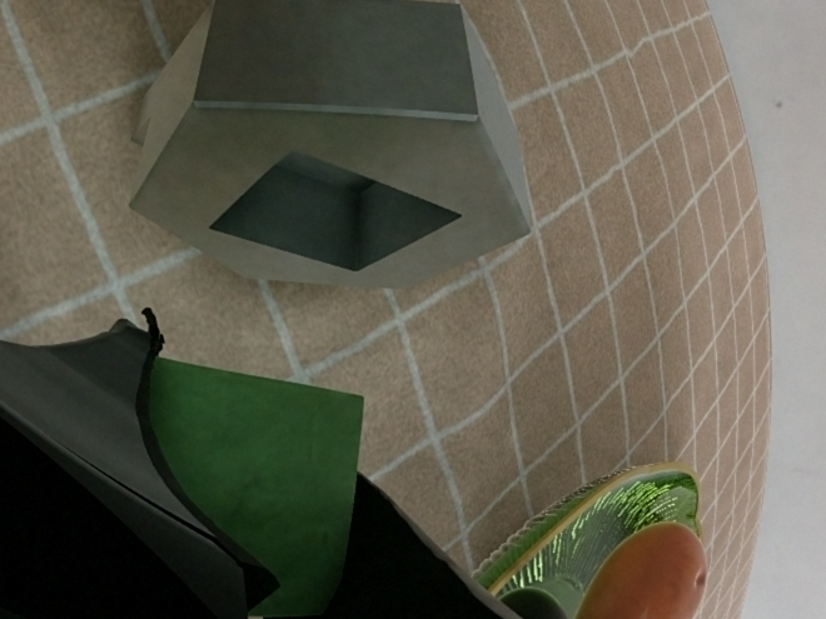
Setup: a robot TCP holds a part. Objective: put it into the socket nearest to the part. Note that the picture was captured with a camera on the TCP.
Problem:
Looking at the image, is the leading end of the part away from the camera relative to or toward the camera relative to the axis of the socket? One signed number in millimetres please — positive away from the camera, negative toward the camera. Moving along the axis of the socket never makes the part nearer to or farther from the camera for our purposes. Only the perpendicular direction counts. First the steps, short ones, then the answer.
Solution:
Leading end at [216, 382], socket at [329, 222]
Gap along the axis ≈ 33.5 mm
Pushed straight in, it lands at [243, 199]
Its miss has a component of 13.8 px toward the camera
Scale that way ≈ 2.45 px/mm
Offset = 13.8 / 2.45 = 5.6 mm
So: -5.6
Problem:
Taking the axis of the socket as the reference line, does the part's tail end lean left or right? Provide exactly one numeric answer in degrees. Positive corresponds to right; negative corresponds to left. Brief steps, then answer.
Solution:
Leading end at [216, 382]
10 mm back along its center line: [207, 443]
If it were straight, that would be at [207, 443]
The difference has a component of 0.1 px right
At about 6.34 px/mm, that's 0.1 / 6.34 = 0.0 mm
Its tail end leans asin(0.0 / 10) = 0° that way
So: 0
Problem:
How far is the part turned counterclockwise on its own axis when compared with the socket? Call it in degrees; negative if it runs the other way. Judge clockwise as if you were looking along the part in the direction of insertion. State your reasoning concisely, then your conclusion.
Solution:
Across its leading end, its midline runs from [112, 359] to [309, 399]
Matched to the socket, that would run from [112, 359] to [309, 399]
So it's rolled about 0°
So: 0
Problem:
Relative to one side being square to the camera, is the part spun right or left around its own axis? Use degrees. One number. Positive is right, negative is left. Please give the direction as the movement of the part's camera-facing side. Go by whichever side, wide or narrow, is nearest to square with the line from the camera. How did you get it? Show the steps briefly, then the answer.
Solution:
Across its leading end, its midline runs from [112, 359] to [309, 399]
Square to the camera, that would run from [111, 365] to [322, 396]
So it's rolled about 20° right
So: 20
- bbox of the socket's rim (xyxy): [207, 148, 464, 272]
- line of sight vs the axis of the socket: 64°
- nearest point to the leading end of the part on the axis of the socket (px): [314, 399]
